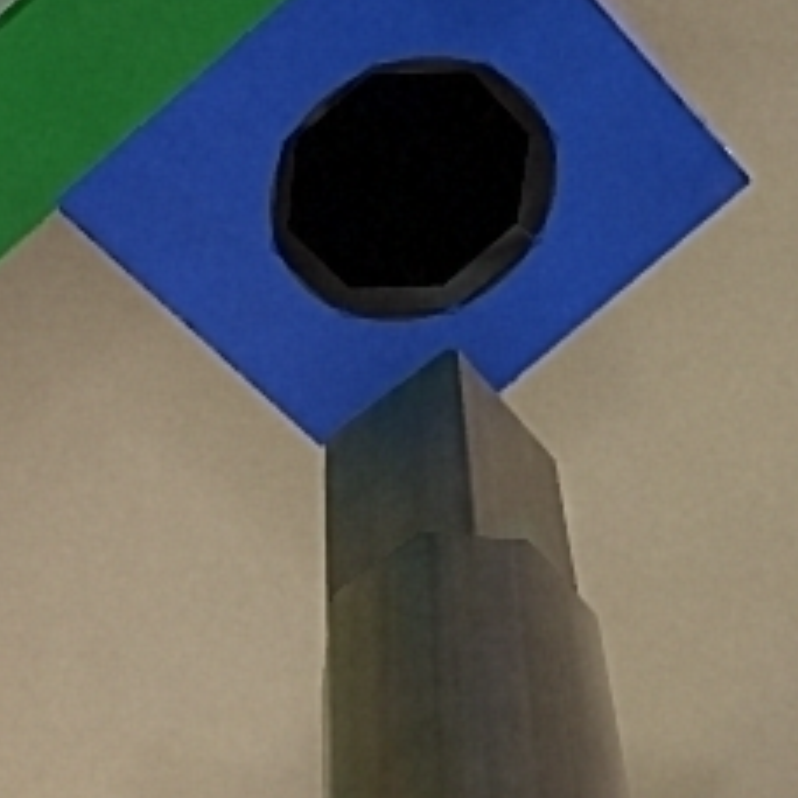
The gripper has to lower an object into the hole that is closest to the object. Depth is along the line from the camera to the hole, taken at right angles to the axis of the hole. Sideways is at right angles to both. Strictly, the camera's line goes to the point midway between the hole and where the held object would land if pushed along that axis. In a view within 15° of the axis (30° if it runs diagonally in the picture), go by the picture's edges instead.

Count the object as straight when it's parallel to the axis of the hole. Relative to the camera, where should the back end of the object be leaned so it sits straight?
Away from the camera
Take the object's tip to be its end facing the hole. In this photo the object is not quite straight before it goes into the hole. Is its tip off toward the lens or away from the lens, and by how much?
Away from the lens, 13°
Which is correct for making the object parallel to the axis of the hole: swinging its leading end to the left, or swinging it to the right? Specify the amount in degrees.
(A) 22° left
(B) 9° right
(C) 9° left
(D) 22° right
C
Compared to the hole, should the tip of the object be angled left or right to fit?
Left.
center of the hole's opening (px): x=415, y=192
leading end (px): x=437, y=427
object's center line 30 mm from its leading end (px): x=468, y=754
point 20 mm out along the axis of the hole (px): x=525, y=386
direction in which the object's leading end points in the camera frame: [-0.09, -0.46, 0.88]
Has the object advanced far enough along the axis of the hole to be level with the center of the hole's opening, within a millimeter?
no
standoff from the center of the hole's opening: 21.7 mm
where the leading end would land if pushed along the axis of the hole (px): x=325, y=210
